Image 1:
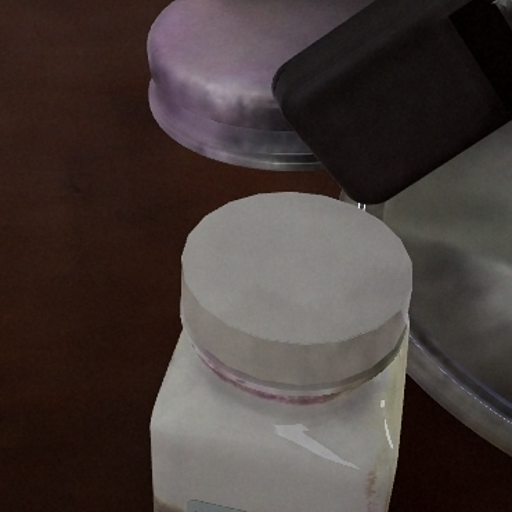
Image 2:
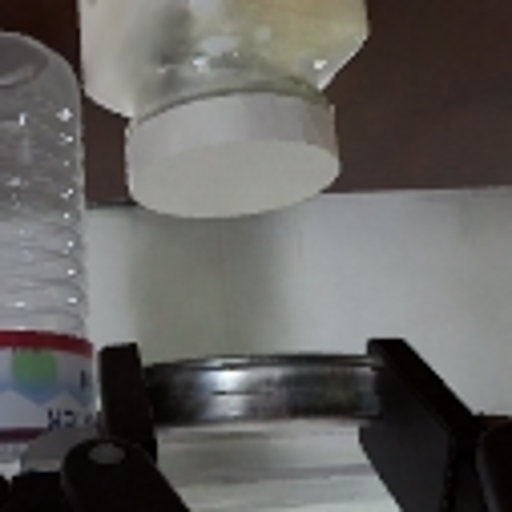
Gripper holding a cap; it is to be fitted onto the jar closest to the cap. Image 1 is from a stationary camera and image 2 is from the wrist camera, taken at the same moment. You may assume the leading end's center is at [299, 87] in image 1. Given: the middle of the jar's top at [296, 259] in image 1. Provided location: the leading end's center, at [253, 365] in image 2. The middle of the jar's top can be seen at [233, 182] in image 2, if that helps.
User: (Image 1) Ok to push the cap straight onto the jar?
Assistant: No. Swing the cap's tail end 5.5 degrees to the right, pivoting on its leading end. Move the cap 1.7 mm to the right and 1.1 mm away from the viewer. Then push it straight on.
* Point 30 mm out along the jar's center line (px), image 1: [309, 106]
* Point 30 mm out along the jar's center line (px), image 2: [250, 342]
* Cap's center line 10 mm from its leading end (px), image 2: [257, 423]
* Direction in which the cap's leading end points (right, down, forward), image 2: [-0.02, -0.98, 0.22]
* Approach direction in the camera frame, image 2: [-0.05, -0.95, 0.31]
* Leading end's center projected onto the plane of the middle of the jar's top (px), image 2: [234, 186]
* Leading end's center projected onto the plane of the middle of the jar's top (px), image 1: [286, 262]
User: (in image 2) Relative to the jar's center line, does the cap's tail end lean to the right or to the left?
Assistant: Left
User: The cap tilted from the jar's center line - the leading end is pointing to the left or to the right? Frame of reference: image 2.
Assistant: Right
